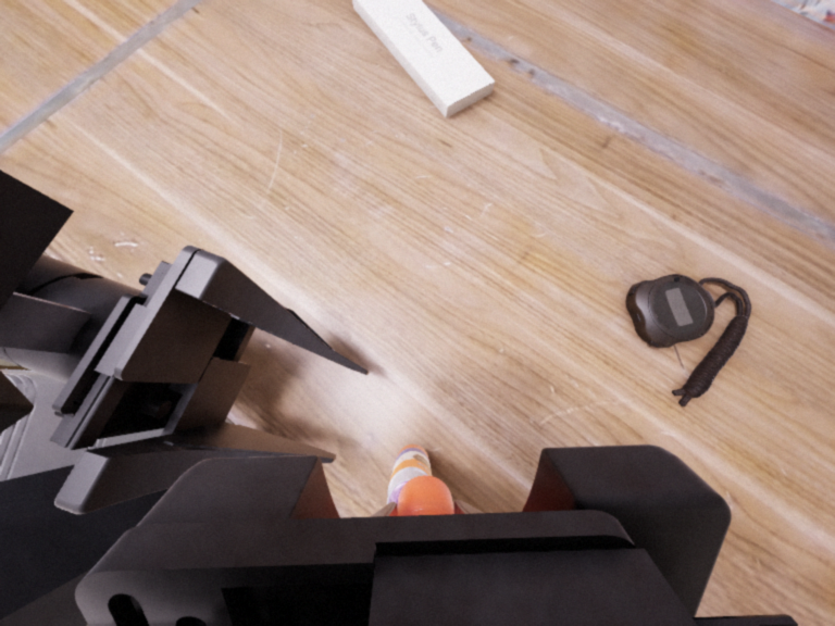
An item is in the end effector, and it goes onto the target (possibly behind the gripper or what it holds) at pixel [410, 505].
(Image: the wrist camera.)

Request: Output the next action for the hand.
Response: Swing the item's tail end 13° toward the viewer, pivoting on its leading end. Shift the item 7.3 mm to the left and 2.6 mm away from the viewer. Then guide it straight on.
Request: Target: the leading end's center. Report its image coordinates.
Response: [425, 502]
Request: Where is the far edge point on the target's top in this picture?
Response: [410, 532]
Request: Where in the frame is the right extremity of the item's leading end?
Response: [452, 502]
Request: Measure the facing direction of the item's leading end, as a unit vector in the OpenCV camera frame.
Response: [0.00, 0.01, 1.00]
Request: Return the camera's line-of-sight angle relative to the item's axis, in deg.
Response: 31
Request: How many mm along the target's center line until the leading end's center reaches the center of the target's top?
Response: 4.7 mm
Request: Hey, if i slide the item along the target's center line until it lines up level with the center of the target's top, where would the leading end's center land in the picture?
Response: [424, 499]
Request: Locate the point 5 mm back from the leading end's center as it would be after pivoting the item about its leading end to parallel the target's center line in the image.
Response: [425, 506]
